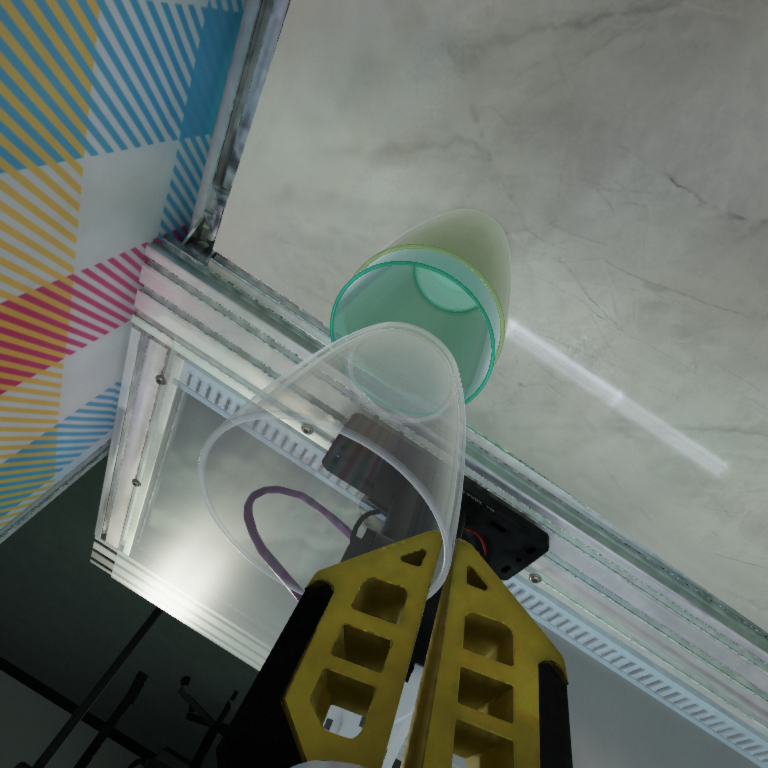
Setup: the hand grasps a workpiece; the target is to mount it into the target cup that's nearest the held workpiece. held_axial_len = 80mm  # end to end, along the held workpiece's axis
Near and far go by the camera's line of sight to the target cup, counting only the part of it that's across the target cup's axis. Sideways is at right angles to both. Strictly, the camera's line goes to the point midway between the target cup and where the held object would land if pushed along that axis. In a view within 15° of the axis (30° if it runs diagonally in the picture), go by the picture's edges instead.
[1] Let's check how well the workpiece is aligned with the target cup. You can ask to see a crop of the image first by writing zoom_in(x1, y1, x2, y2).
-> zoom_in(190, 120, 630, 560)
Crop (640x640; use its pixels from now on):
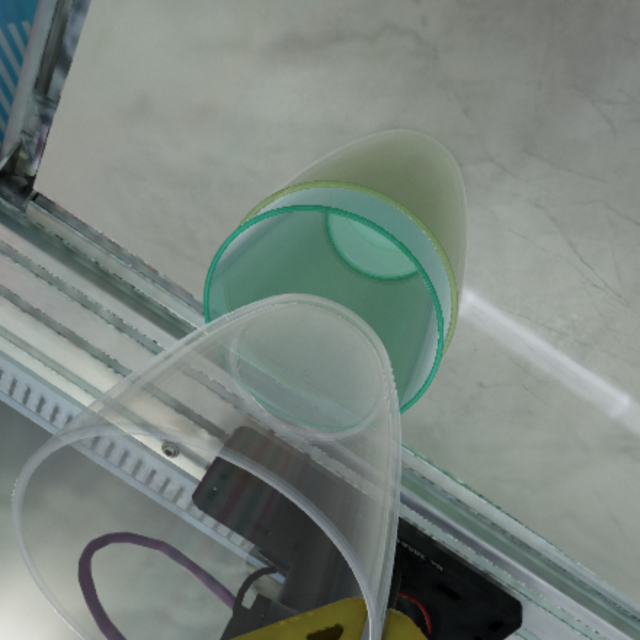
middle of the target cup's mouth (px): (317,327)
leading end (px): (308,370)
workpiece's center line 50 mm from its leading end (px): (242,486)
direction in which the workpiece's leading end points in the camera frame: [0.32, -0.53, 0.78]
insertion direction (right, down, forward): [0.32, -0.52, 0.79]
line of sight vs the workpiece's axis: 36°
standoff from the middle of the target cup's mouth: 27.0 mm
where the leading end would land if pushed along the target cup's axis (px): (334,325)
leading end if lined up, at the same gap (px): (290,372)
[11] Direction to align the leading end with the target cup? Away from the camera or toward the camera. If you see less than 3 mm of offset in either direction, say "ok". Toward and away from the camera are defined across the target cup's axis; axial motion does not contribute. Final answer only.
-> away
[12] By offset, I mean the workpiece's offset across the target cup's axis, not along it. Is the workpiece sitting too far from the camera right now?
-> No
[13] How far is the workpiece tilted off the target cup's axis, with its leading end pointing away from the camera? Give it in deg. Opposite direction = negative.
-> -1
